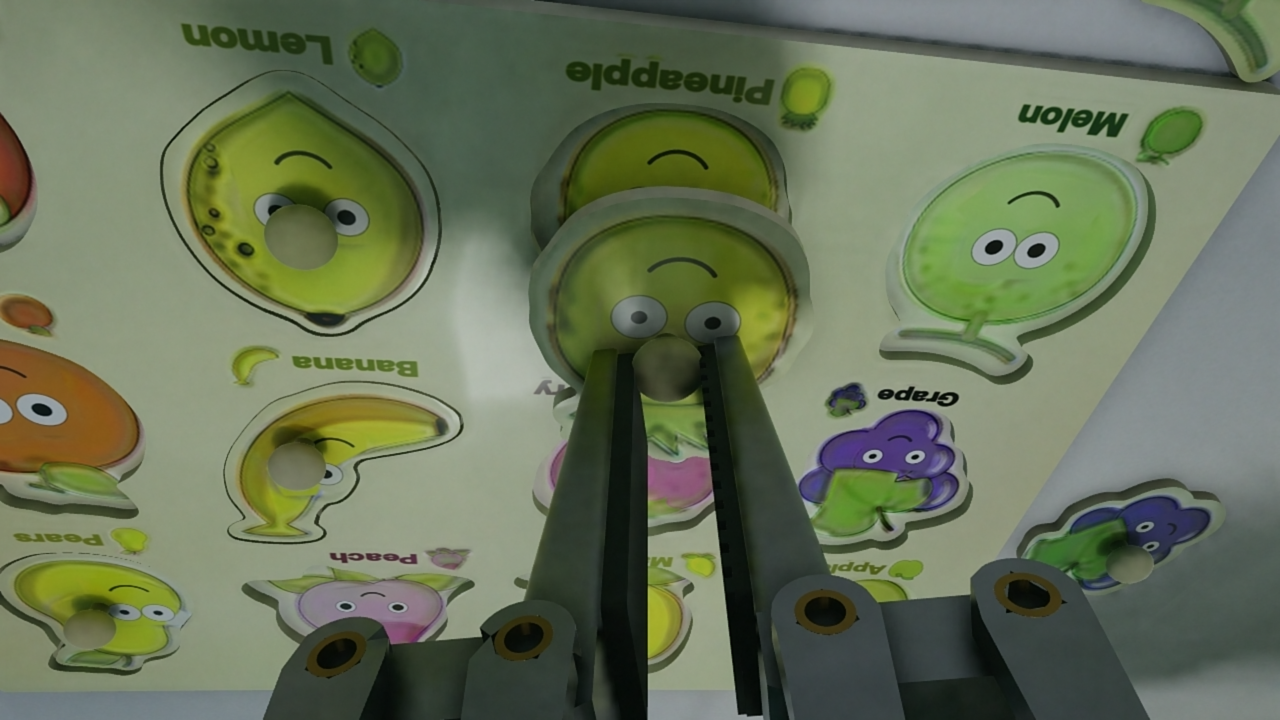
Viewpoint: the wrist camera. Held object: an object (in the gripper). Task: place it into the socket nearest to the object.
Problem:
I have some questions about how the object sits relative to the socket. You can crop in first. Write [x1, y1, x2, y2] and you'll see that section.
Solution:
[420, 0, 1020, 600]
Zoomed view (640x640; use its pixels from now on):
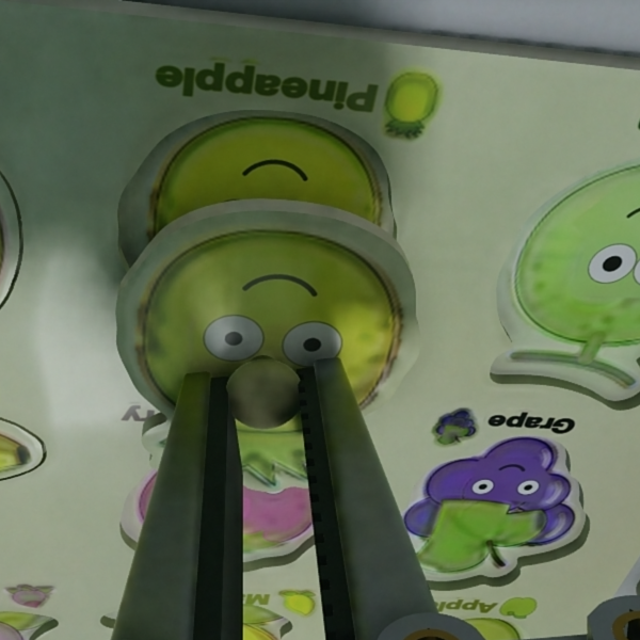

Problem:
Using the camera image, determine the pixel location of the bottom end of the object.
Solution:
(265, 358)

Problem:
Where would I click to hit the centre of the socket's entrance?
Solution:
(252, 271)

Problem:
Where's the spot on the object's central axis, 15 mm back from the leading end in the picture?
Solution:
(268, 420)

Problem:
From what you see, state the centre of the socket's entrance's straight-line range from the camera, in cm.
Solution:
17.2 cm

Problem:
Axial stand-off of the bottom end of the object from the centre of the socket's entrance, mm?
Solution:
23.1 mm

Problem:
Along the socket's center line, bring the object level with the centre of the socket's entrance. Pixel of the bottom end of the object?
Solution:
(255, 281)

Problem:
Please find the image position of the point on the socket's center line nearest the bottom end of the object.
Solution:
(262, 348)

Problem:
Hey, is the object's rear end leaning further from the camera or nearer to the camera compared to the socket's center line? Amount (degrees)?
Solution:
further, 1 degree

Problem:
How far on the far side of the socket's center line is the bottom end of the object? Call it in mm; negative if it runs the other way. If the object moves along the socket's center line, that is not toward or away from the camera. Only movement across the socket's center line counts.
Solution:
+2.3

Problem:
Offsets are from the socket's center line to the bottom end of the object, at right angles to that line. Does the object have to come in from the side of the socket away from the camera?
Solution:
Yes
